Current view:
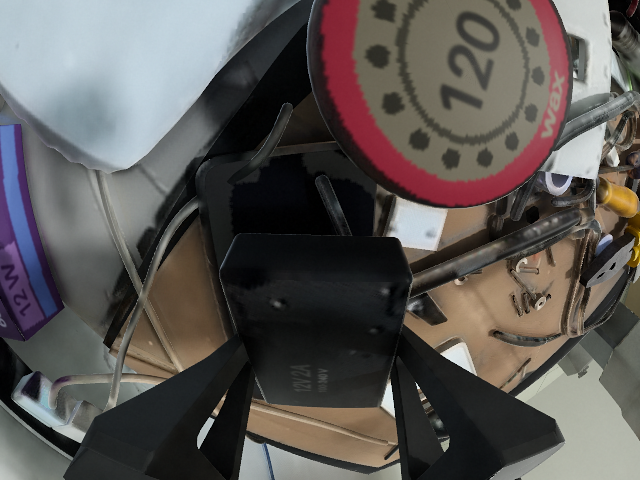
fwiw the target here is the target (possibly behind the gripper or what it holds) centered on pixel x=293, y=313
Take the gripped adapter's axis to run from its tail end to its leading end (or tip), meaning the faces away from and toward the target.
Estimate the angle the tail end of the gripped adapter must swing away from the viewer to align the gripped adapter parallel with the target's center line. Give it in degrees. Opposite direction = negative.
-10
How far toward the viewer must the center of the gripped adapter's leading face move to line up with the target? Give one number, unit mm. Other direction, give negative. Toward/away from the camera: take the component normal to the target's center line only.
-9.9
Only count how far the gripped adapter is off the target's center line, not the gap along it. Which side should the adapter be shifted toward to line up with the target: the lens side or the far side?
the far side
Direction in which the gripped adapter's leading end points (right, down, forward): [0.02, -0.56, 0.83]
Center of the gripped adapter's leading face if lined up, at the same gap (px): (293, 345)
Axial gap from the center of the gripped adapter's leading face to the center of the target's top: 22.6 mm
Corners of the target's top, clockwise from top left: (189, 157), (378, 148), (357, 395), (247, 401)
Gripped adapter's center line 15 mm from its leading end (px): (324, 356)
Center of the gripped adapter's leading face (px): (324, 326)
